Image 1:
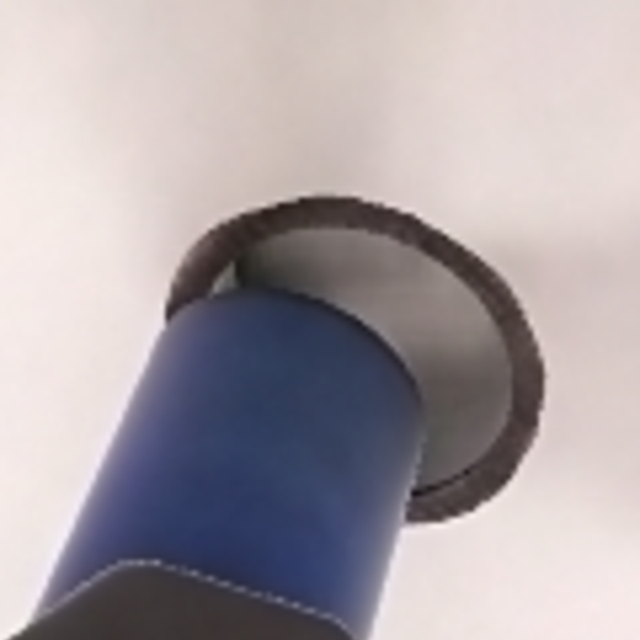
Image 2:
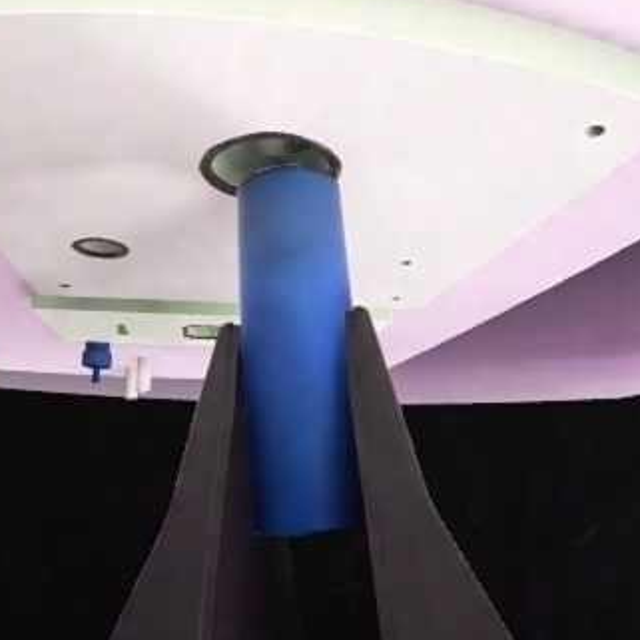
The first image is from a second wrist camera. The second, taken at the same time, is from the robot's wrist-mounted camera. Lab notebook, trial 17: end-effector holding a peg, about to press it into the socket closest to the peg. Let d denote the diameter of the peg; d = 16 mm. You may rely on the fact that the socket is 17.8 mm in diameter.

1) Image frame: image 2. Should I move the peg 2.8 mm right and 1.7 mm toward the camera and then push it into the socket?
Not yet. That move goes the wrong way. Tilt the peg's rear end 3° left and 4° away from the camera, pivoting on its leading end. Move the peg 2.8 mm left and 1.7 mm toward the camera. Then slide it straight in.
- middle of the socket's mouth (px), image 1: (352, 366)
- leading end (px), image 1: (286, 397)
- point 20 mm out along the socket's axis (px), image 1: (261, 605)
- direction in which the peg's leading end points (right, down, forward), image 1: [0.28, -0.43, 0.86]
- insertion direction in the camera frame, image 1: [0.29, -0.35, 0.89]
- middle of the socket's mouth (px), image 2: (270, 170)
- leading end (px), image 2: (288, 190)
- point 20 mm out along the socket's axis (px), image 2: (268, 295)
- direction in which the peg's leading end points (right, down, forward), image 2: [-0.09, -0.94, 0.34]
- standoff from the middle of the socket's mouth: 2.7 mm
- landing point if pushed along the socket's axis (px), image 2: (288, 175)
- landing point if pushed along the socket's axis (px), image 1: (298, 369)

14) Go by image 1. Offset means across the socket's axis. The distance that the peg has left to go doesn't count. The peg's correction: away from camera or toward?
Toward the camera.

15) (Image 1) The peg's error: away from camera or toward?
Away from the camera.
